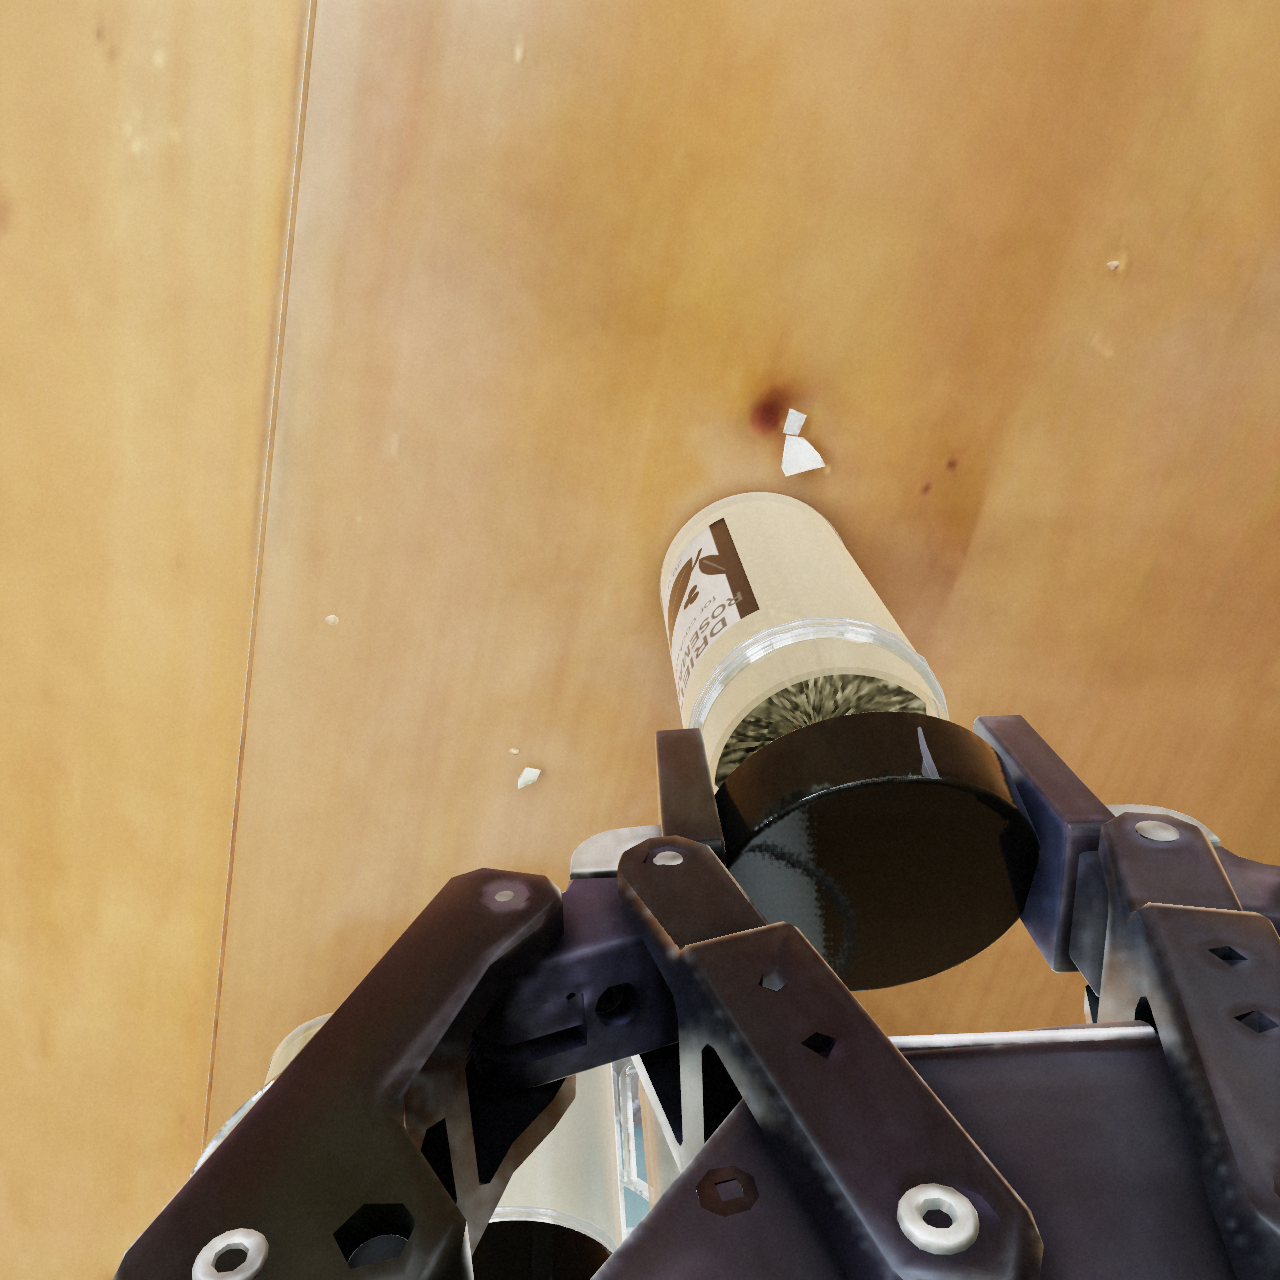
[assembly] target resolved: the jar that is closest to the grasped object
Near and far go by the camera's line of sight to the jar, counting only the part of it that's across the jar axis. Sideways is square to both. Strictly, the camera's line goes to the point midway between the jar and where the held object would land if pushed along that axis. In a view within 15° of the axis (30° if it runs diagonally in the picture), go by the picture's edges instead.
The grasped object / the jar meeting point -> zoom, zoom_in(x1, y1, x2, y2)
zoom_in(600, 640, 1120, 1160)
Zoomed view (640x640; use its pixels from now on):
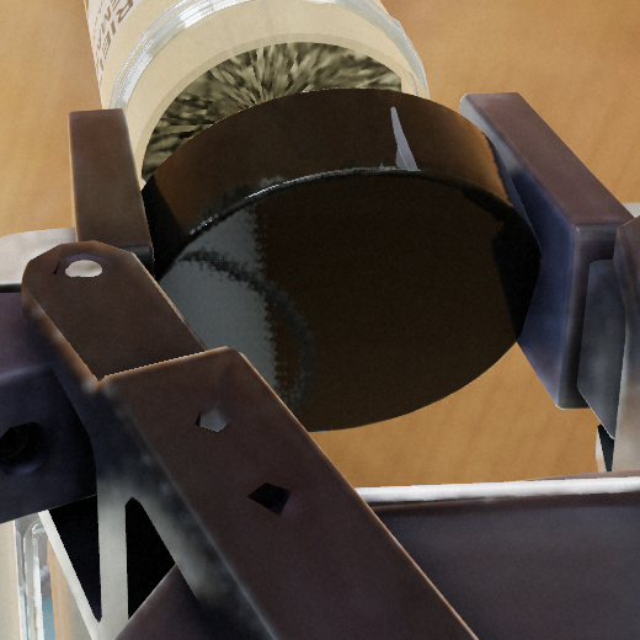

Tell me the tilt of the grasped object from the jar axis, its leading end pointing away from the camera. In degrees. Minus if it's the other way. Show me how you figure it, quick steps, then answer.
If it were straight, the grasped object would be seen about 36° from end-on
It's seen about 50° from end-on
Its rear end leans 50 - 36 = 14° away from the camera, so its leading end points toward the camera
So: -14

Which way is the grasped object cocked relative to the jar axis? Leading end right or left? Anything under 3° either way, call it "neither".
Right

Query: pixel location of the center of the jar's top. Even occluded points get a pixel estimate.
[288, 176]

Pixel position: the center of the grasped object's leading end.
[315, 229]

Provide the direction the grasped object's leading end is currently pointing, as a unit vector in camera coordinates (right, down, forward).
[-0.06, -0.62, 0.79]

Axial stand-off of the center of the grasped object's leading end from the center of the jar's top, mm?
11.8 mm

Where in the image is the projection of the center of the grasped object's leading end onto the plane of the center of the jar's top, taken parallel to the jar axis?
[294, 176]

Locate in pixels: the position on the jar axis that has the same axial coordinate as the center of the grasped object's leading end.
[310, 229]

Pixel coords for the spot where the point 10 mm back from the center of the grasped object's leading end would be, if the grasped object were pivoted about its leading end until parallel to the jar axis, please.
[336, 280]
